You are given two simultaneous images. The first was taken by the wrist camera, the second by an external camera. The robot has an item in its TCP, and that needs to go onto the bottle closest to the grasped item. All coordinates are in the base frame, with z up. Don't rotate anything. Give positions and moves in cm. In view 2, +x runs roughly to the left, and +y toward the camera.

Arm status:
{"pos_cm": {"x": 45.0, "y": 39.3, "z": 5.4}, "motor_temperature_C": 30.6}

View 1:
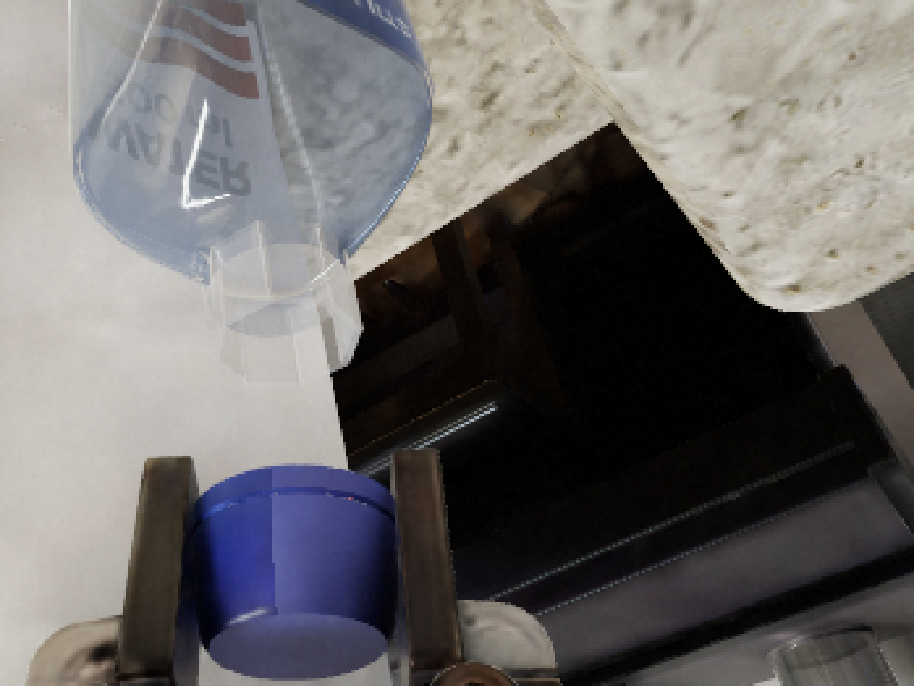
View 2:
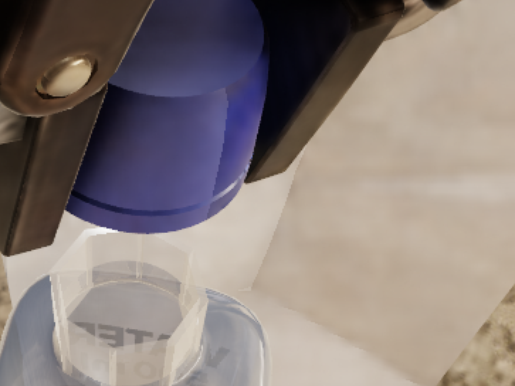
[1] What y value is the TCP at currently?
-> 39.3
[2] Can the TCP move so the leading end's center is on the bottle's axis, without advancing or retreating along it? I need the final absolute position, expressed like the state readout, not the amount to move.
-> {"x": 45.0, "y": 39.8, "z": 5.4}
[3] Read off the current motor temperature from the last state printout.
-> 30.6 C
